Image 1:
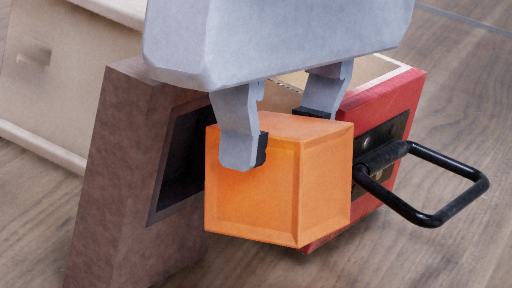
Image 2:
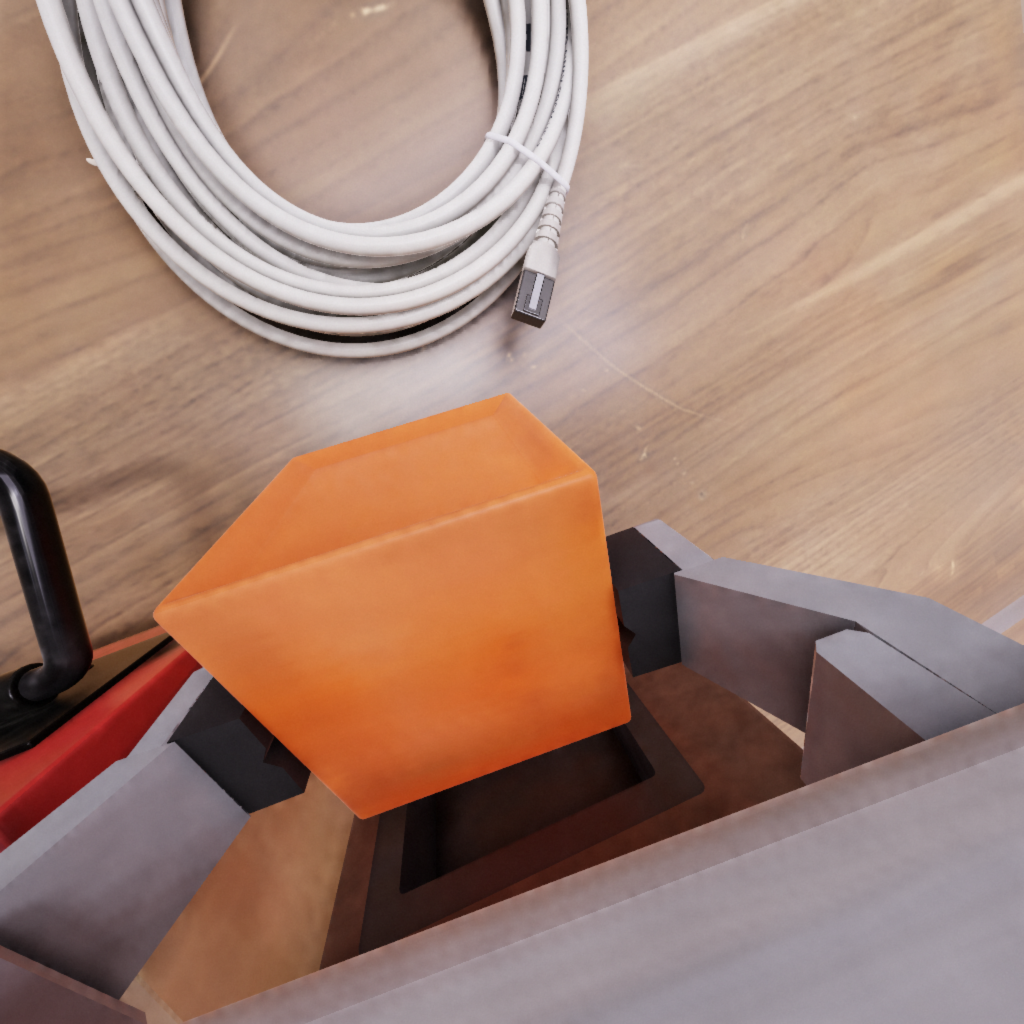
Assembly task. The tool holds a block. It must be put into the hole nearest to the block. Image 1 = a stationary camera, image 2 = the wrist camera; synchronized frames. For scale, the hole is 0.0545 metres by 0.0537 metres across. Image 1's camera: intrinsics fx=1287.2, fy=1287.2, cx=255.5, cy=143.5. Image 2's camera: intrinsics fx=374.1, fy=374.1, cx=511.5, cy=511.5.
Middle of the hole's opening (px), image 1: x=195, y=153
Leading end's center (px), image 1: x=232, y=168
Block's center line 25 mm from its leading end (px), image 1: x=275, y=175
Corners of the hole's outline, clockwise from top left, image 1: x=176, y=116, x=234, y=94, x=212, y=185, x=154, y=213
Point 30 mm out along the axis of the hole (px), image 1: x=244, y=175
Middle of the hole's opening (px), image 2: x=509, y=728
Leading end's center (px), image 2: x=481, y=659
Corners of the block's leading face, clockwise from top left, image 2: x=385, y=619, x=552, y=563, x=633, y=723, x=359, y=823
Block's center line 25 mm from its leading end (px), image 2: x=448, y=584
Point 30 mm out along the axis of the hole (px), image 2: x=470, y=634
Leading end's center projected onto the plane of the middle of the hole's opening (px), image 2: x=510, y=731
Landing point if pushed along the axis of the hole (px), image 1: x=195, y=151

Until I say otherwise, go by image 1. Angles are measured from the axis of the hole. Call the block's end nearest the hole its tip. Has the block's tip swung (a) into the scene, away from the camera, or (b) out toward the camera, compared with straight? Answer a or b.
a

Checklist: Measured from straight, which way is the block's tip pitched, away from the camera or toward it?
The tip is pitched 8° away from the camera.

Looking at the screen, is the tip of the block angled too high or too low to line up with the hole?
Too low

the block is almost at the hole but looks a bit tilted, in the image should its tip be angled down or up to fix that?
its tip should be angled up.

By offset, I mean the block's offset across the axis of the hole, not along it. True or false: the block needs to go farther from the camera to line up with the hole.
True

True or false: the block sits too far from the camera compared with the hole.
False

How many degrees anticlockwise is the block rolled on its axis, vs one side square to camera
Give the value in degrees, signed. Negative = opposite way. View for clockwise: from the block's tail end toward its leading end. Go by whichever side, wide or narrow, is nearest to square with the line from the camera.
15

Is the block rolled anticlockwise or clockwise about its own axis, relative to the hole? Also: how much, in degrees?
3° clockwise

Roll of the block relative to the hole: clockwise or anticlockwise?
Clockwise

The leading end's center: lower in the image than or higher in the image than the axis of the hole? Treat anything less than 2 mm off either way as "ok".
ok

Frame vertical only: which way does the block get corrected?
Toward the bottom

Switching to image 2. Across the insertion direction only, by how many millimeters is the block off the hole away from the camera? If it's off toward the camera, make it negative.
-1 mm

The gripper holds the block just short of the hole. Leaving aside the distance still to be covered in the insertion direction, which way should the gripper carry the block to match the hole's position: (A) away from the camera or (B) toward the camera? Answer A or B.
A

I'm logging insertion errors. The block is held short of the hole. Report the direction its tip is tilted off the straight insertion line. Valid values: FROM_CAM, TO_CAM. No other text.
FROM_CAM
